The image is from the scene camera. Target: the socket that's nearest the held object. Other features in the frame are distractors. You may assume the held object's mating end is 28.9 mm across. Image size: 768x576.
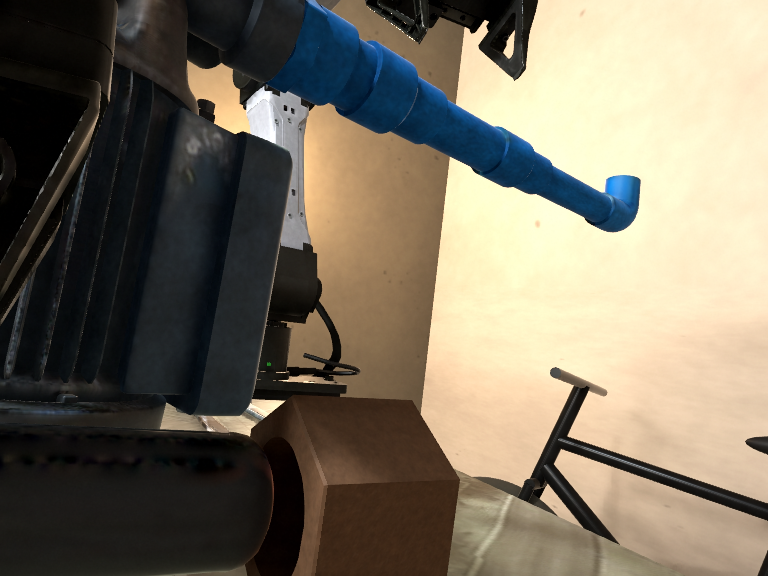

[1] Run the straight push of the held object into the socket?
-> Not yet. Shift the held object 2.4 mm down in the image and 5.8 mm towards the camera. Then push it straight in.
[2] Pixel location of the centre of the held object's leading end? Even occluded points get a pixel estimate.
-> (257, 498)
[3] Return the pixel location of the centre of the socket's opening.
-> (274, 509)
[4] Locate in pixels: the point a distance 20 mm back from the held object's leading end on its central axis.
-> (165, 500)
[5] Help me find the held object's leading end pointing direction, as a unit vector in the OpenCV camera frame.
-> [0.83, 0.17, 0.53]
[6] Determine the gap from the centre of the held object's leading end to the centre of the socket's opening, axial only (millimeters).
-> 1.6
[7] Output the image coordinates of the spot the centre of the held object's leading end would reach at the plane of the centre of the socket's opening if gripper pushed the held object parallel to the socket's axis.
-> (264, 498)
